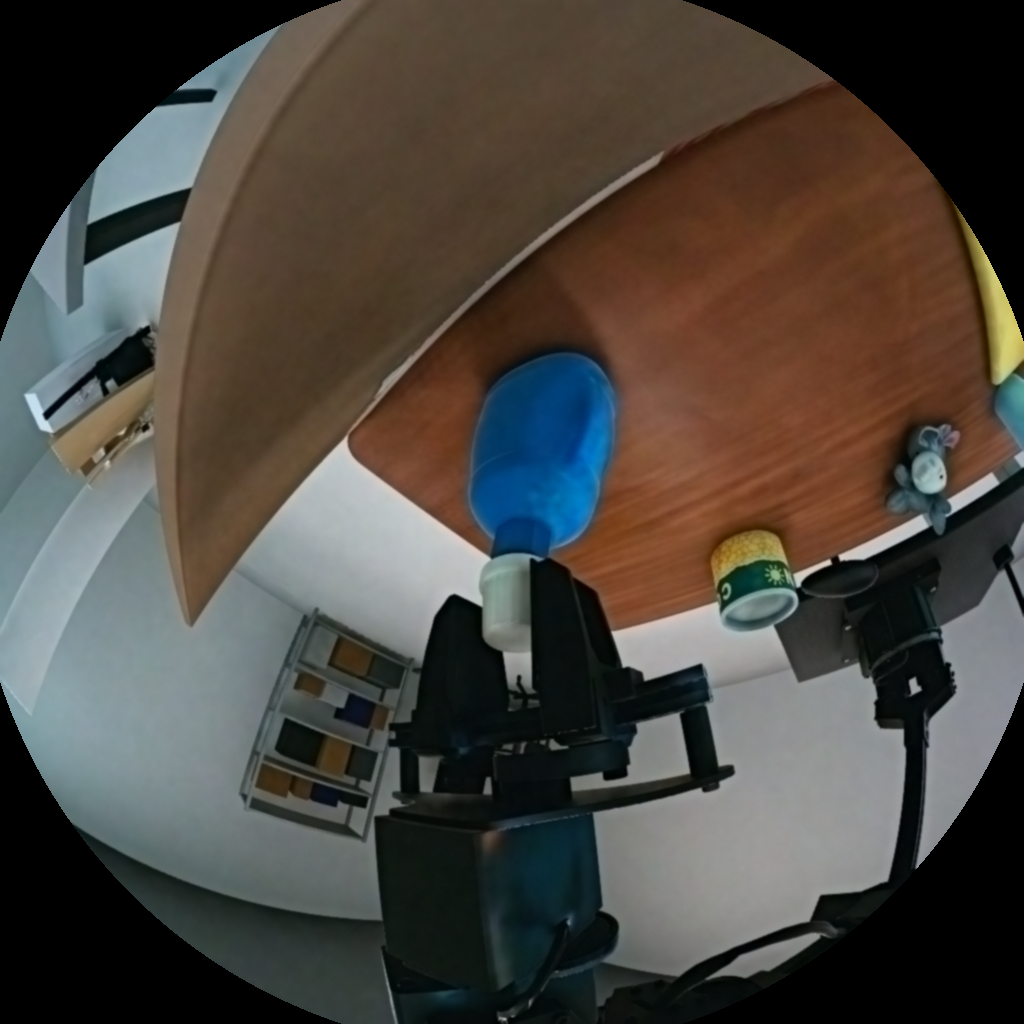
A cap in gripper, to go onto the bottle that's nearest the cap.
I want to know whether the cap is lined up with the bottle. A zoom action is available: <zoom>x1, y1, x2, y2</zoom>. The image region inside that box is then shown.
<zoom>440, 510, 570, 640</zoom>
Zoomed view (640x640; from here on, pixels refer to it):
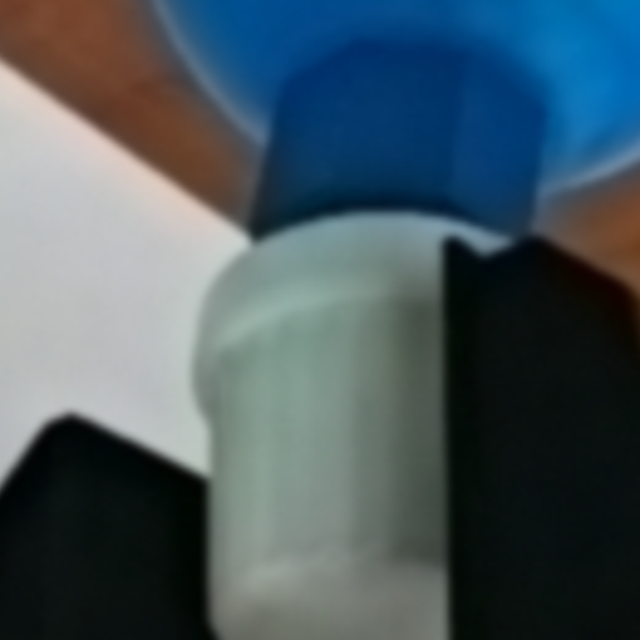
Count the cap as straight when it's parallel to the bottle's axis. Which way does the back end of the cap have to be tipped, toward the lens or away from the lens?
Away from the lens
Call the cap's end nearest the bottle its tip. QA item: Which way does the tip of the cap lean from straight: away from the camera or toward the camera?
The tip leans 6° away from the camera.
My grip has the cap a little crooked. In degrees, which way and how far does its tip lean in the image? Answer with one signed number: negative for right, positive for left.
7°
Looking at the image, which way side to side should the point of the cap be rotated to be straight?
Right
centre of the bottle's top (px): (388, 273)
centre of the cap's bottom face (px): (388, 328)
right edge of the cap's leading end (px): (576, 342)
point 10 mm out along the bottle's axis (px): (366, 398)
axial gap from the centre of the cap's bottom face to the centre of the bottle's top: 4.3 mm
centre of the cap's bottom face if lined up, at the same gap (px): (379, 325)
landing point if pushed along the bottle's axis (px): (397, 276)
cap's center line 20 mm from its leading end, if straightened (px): (339, 596)
